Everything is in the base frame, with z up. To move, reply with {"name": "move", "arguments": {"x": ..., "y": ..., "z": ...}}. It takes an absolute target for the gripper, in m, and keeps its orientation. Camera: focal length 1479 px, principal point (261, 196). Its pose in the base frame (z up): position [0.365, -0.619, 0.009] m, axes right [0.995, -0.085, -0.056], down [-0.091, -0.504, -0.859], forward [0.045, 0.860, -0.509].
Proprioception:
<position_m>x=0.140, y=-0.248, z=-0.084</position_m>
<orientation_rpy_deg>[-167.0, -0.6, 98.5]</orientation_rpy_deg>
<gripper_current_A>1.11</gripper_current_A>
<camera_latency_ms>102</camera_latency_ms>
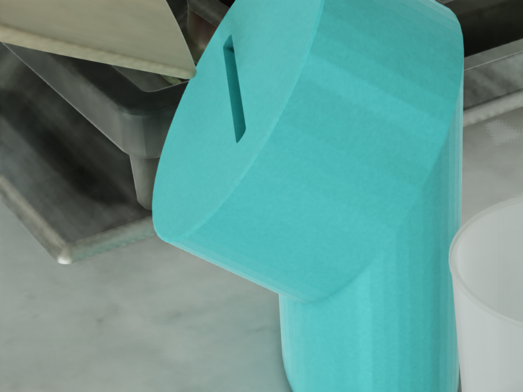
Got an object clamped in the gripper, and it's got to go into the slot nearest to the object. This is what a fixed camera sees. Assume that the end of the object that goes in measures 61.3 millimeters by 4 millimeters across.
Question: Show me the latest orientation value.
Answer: [-167.0, -0.6, 98.5]
